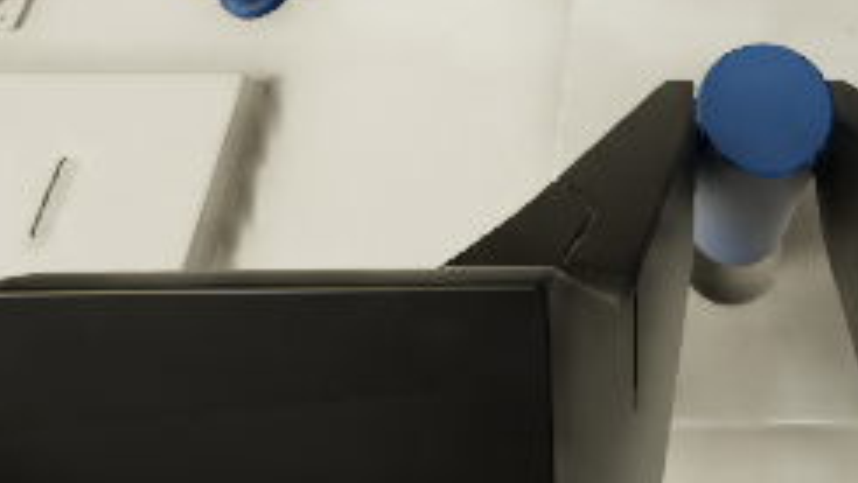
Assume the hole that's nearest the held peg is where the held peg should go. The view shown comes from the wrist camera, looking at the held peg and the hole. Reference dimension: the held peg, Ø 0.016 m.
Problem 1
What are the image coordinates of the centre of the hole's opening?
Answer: [730, 248]

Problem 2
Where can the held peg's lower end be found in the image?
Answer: [736, 215]

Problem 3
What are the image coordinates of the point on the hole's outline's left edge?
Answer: [679, 249]

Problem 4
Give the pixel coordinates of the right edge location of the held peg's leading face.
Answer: [785, 216]

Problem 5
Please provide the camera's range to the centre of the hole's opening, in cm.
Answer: 14.7 cm

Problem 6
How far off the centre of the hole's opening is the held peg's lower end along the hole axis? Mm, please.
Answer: Hard to tell when looking along the axis: about 2 to 18 mm. A look from the side would help.

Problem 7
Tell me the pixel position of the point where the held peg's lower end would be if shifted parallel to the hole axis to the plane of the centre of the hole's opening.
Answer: [736, 221]

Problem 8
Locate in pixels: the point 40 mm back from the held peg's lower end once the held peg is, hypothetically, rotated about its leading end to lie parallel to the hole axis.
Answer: [733, 152]

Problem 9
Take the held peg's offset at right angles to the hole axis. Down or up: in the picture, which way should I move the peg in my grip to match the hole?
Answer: down

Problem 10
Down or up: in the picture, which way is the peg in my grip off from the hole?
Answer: up

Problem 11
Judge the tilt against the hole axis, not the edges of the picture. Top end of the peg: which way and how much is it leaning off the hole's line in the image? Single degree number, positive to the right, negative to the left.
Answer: 5°

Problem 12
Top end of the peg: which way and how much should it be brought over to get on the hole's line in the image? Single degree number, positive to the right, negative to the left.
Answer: -5°

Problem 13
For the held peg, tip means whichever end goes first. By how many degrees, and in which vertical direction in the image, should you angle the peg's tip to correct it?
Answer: 3° up
